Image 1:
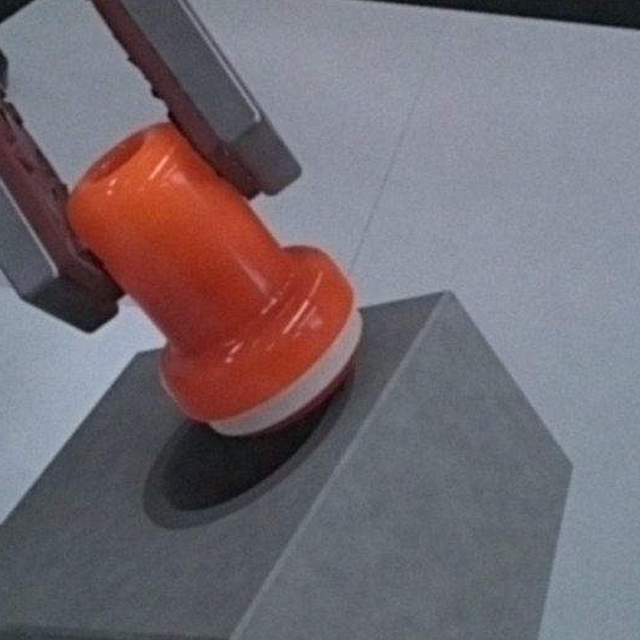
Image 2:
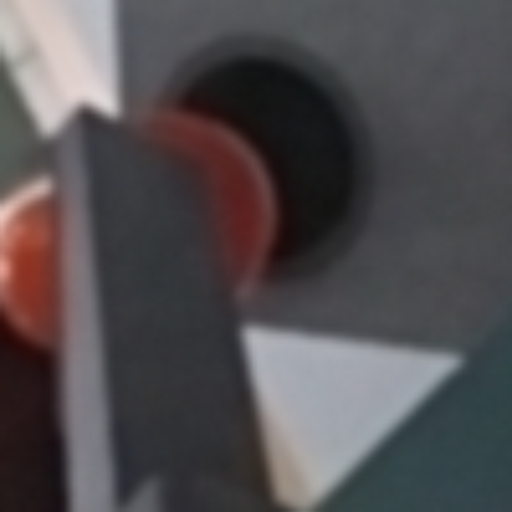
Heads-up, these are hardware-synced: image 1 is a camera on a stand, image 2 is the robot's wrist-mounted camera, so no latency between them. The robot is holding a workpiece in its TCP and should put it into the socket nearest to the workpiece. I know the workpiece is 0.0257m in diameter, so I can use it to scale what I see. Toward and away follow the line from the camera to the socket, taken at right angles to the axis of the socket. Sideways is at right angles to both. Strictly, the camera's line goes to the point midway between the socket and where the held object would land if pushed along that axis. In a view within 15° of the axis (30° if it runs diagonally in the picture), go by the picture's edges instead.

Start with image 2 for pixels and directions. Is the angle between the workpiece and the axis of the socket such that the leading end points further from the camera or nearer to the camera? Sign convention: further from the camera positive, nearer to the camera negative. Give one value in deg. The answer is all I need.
0

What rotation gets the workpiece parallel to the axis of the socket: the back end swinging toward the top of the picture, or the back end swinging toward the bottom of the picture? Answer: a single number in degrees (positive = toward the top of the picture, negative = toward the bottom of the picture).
0

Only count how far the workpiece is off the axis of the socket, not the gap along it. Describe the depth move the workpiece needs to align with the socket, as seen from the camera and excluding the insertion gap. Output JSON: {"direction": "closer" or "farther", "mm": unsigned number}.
{"direction": "closer", "mm": 9}
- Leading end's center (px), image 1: (292, 378)
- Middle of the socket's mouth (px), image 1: (246, 431)
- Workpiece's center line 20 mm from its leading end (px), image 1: (196, 259)
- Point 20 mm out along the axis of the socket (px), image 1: (151, 317)
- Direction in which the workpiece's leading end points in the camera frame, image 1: [0.57, 0.71, 0.41]
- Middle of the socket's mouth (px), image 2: (258, 158)
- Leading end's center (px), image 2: (200, 202)
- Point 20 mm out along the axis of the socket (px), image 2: (183, 196)
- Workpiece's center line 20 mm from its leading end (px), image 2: (119, 243)
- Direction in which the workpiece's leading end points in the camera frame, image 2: [0.44, -0.06, 0.90]
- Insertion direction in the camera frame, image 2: [0.44, -0.07, 0.90]
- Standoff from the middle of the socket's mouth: 3 mm
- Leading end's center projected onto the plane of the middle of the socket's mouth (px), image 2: (211, 197)
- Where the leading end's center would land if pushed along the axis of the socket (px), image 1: (306, 395)

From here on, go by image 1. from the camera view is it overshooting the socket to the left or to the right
to the right

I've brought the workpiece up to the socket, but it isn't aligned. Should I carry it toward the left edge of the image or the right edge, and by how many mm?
The left edge, 9 mm
